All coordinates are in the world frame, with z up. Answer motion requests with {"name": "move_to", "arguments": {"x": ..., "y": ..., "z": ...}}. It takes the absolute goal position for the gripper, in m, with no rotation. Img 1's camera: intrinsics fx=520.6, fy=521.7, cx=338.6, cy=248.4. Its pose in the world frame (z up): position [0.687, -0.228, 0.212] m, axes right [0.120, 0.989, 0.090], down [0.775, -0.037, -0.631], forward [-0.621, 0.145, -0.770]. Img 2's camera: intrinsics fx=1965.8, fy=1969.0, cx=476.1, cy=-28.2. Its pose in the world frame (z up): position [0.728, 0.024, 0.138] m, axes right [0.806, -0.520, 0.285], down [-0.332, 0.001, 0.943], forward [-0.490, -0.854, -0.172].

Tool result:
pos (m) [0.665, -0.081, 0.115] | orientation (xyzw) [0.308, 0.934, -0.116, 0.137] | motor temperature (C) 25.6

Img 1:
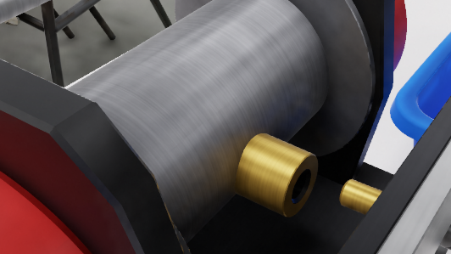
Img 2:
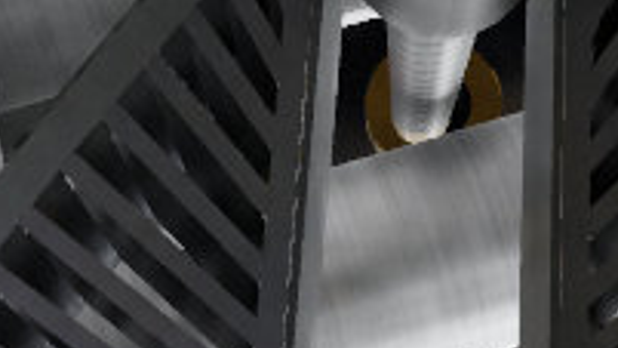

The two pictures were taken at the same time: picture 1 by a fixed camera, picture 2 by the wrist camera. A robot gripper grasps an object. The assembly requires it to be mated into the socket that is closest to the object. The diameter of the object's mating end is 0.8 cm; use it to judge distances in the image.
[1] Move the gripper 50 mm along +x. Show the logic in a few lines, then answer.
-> Now at [0.665, -0.081, 0.115]
Move by [0.050, 0.000, 0.000]
x: 0.665 + 0.050 = 0.715
y: -0.081 + 0.000 = -0.081
z: 0.115 + 0.000 = 0.115
Final answer: {"name": "move_to", "arguments": {"x": 0.715, "y": -0.081, "z": 0.115}}

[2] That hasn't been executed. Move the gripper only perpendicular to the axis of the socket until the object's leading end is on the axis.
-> {"name": "move_to", "arguments": {"x": 0.667, "y": -0.083, "z": 0.112}}
